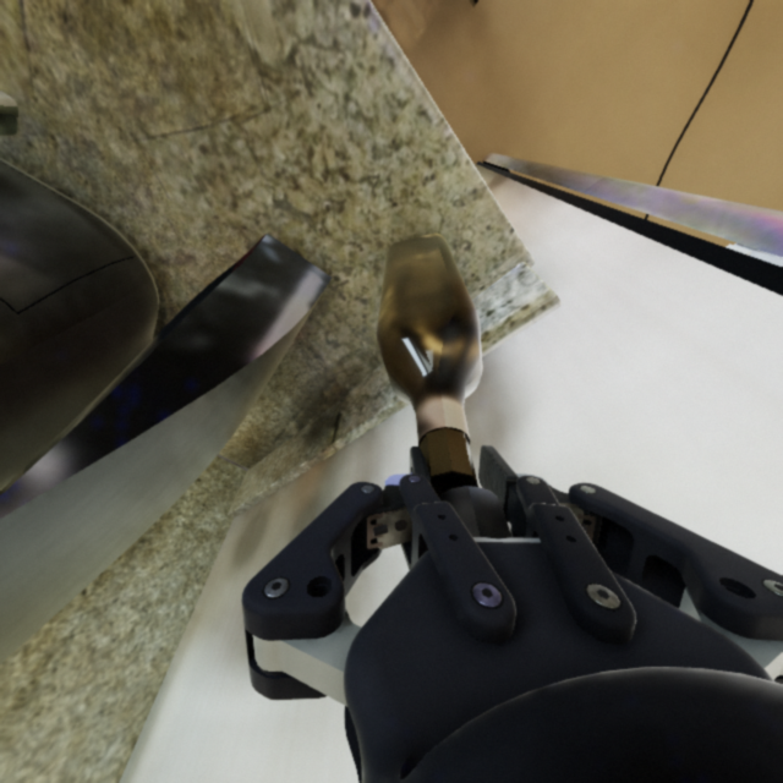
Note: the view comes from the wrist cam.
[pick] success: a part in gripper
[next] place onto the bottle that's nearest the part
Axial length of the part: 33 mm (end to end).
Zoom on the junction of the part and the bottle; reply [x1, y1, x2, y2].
[410, 430, 540, 560]
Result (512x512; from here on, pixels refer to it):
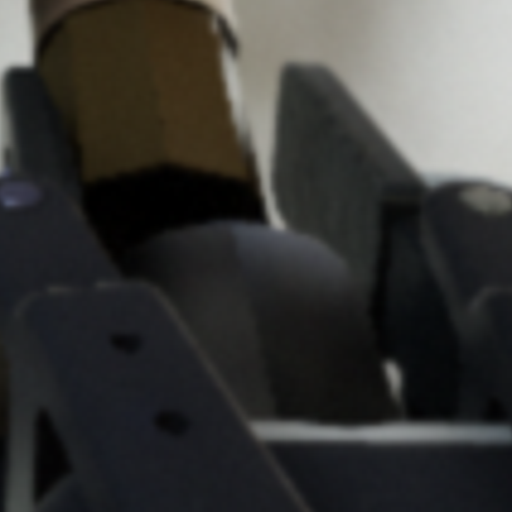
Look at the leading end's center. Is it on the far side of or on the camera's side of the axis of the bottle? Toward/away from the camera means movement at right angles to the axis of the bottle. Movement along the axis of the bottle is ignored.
Far side
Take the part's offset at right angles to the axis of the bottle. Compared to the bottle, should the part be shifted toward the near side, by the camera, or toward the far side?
Toward the near side, 3.4 mm.
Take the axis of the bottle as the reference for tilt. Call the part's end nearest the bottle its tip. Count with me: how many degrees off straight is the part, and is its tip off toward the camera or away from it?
5.0 degrees, away from the camera.
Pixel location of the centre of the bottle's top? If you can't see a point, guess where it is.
[159, 227]
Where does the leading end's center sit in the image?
[216, 302]
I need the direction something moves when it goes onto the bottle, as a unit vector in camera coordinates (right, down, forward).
[0.02, -0.65, 0.76]
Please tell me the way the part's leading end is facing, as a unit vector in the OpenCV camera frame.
[0.01, -0.57, 0.82]
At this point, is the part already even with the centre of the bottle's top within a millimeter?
No
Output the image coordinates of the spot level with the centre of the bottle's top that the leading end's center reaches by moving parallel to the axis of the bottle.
[205, 238]
